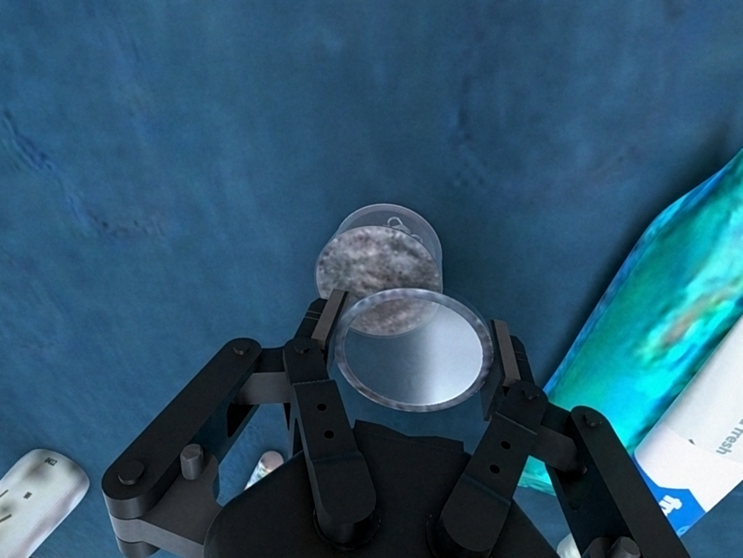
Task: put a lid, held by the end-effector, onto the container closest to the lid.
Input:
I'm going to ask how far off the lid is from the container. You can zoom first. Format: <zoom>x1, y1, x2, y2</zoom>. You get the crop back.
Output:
<zoom>230, 110, 590, 470</zoom>
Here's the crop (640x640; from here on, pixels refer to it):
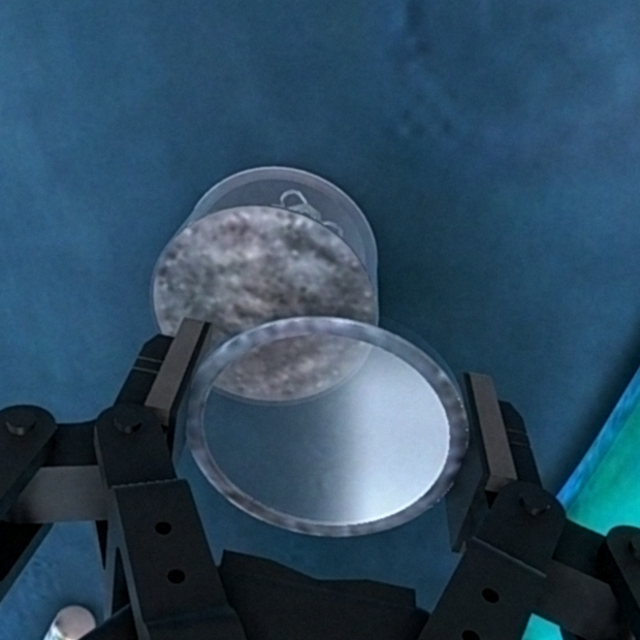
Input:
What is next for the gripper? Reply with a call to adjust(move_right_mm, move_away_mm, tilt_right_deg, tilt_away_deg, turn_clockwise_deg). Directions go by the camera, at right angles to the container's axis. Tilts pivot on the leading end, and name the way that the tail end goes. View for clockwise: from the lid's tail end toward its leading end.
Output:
adjust(-20.0, -5.1, -1, -1, 0)
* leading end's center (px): (324, 419)
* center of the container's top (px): (262, 310)
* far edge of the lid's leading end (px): (298, 512)
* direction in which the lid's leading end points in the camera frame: [0.15, -0.51, 0.84]
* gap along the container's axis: 30.2 mm
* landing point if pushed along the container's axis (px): (335, 344)
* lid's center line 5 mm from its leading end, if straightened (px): (322, 434)
